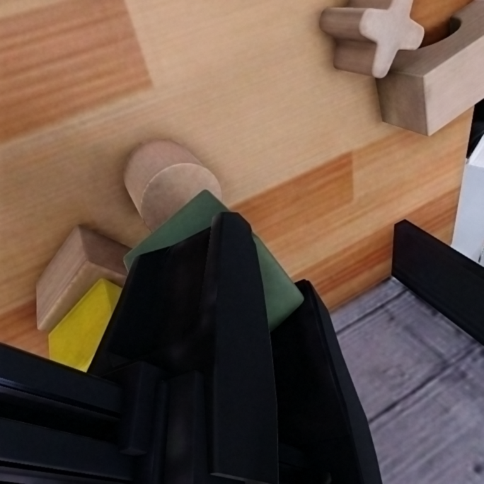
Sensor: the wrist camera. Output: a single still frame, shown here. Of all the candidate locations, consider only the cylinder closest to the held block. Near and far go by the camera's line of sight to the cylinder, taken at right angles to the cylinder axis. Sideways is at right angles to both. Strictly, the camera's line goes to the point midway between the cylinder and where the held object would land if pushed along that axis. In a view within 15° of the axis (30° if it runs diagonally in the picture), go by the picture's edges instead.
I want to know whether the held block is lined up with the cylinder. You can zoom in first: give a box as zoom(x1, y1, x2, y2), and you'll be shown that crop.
zoom(0, 70, 290, 360)
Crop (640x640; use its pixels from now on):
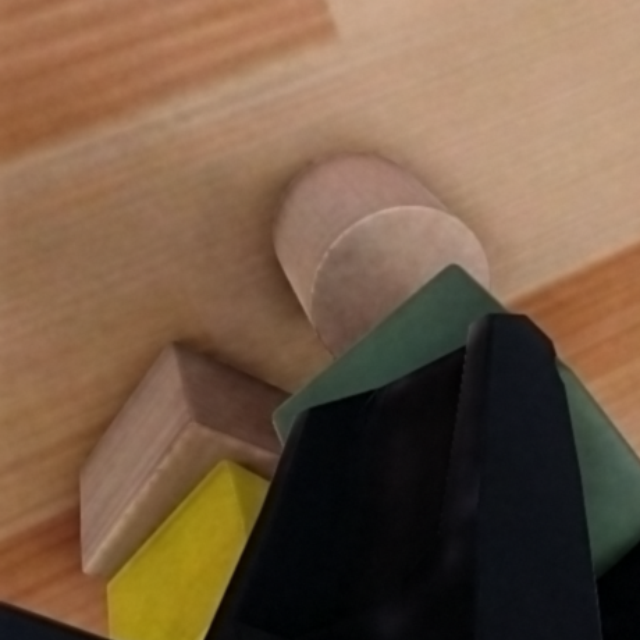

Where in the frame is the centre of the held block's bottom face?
(426, 402)

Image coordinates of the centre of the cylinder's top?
(405, 296)

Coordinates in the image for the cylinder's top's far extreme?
(450, 359)

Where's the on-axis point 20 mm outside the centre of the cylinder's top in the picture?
(453, 357)

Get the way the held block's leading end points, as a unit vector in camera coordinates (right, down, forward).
[-0.43, -0.47, 0.77]

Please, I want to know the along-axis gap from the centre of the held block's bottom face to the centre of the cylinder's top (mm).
27.4 mm

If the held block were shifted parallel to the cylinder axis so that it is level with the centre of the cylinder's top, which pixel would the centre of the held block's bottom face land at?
(364, 310)

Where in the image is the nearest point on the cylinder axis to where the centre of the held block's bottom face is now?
(475, 384)

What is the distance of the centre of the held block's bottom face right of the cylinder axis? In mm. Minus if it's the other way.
-6.2

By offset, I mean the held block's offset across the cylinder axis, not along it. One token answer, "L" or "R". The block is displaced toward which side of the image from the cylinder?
L

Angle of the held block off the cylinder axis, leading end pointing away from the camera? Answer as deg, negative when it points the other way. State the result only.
1

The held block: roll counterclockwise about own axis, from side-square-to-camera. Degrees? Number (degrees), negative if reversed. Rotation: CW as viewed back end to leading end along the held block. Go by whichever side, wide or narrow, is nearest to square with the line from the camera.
8
